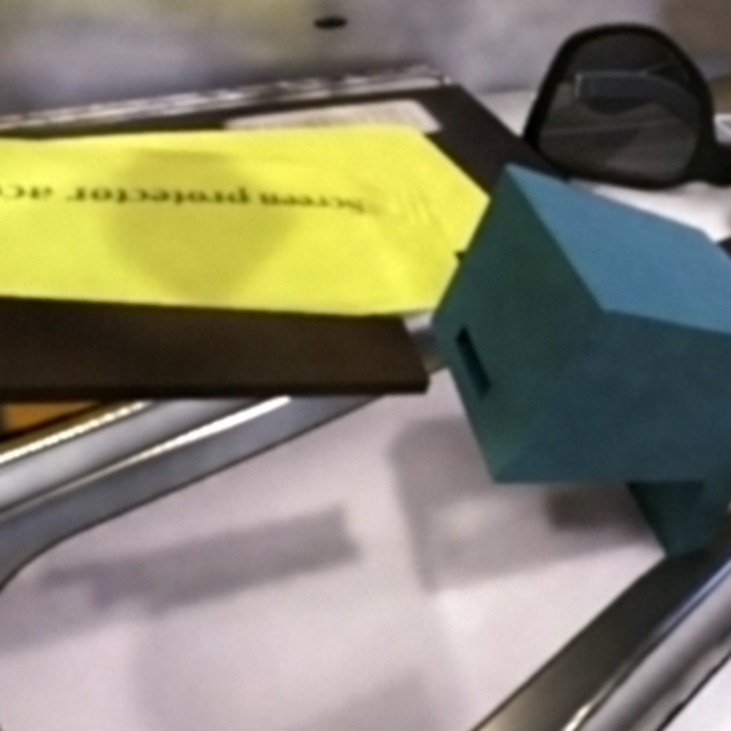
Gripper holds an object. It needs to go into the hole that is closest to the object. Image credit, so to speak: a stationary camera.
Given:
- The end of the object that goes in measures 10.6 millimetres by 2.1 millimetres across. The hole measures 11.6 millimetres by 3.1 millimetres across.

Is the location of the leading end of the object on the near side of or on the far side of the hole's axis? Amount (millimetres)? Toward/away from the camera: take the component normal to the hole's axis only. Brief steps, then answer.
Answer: Leading end at (416, 354), hole at (472, 362)
Gap along the axis ≈ 9.4 mm
Pushed straight in, it lands at (487, 362)
Its miss has a component of 15.3 px to the near side
Scale that way ≈ 3.97 px/mm
Offset = 15.3 / 3.97 = 3.9 mm
So: Near side, 3.9 mm

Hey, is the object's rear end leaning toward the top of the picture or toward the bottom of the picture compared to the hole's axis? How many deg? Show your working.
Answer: Leading end at (416, 354)
30 mm back along its center line: (85, 350)
If it were straight, that would be at (88, 317)
The difference has a component of 34.0 px toward the bottom of the picture
At about 11.69 px/mm, that's 34.0 / 11.69 = 2.9 mm
Its rear end leans asin(2.9 / 30) = 6° that way, so its leading end points toward the top of the picture
So: Down, 6 degrees

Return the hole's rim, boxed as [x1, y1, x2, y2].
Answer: [454, 323, 491, 403]

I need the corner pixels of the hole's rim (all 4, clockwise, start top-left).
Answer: (463, 323), (491, 385), (480, 403), (454, 341)

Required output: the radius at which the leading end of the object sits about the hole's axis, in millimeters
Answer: 3.8 mm
